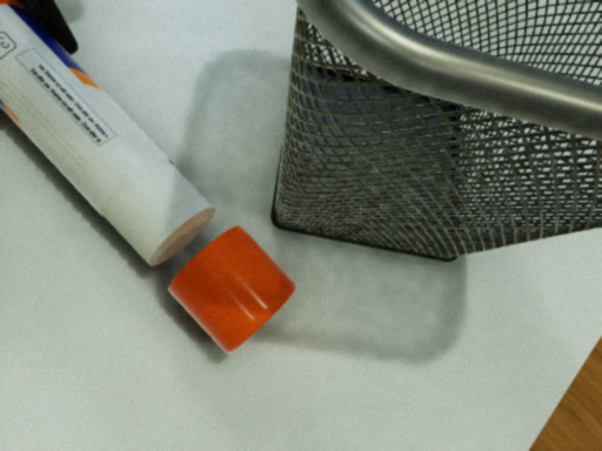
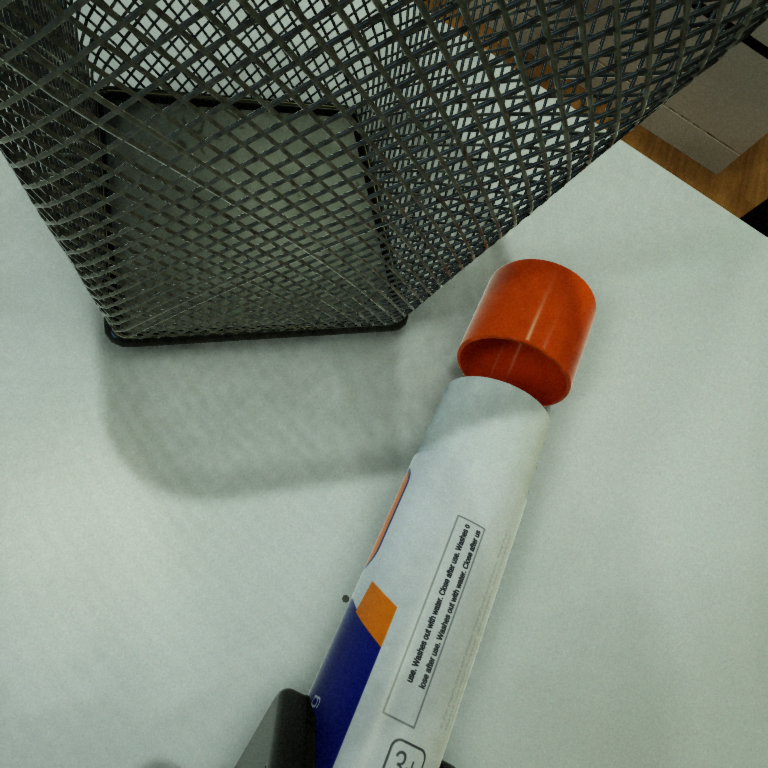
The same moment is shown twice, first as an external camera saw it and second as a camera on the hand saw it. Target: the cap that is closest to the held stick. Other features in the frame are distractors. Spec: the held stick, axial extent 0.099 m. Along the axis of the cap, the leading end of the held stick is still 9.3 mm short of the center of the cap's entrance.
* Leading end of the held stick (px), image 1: (183, 236)
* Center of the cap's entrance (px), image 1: (205, 257)
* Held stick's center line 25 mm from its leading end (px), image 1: (126, 176)
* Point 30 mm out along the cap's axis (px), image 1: (136, 184)
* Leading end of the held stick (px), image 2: (495, 409)
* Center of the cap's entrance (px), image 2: (511, 373)
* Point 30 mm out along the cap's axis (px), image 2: (467, 485)
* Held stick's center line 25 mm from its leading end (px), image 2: (458, 506)
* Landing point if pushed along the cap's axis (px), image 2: (508, 376)
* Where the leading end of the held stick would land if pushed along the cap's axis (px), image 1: (204, 259)
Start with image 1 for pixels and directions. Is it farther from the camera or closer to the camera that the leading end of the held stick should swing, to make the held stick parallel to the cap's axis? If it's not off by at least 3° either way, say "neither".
neither
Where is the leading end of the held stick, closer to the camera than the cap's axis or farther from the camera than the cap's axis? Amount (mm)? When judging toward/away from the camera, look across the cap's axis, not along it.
2 mm farther
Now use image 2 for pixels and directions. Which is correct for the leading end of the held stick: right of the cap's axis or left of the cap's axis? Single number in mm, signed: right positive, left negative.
0
